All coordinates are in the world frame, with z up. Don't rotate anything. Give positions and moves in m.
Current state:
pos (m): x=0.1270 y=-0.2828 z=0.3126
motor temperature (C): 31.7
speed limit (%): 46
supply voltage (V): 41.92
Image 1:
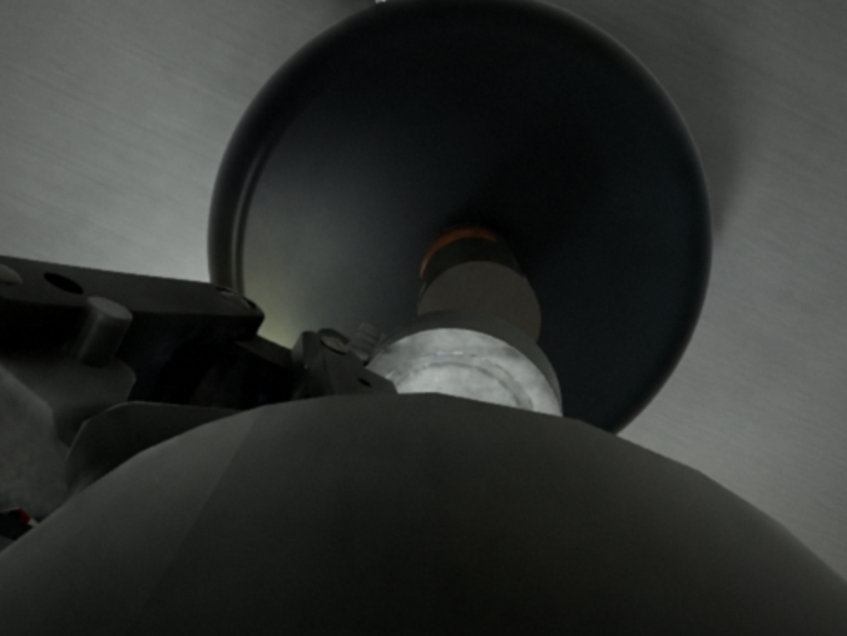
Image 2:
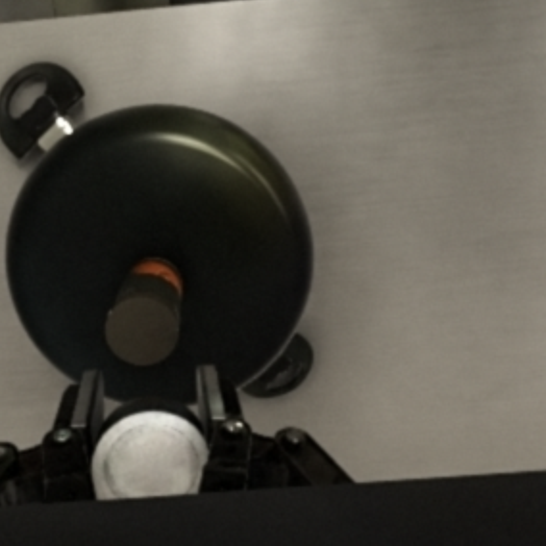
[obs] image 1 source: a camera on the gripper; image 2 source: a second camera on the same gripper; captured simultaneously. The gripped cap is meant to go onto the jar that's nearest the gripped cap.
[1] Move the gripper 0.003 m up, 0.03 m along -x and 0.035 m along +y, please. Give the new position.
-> x=0.0970 y=-0.2478 z=0.3156
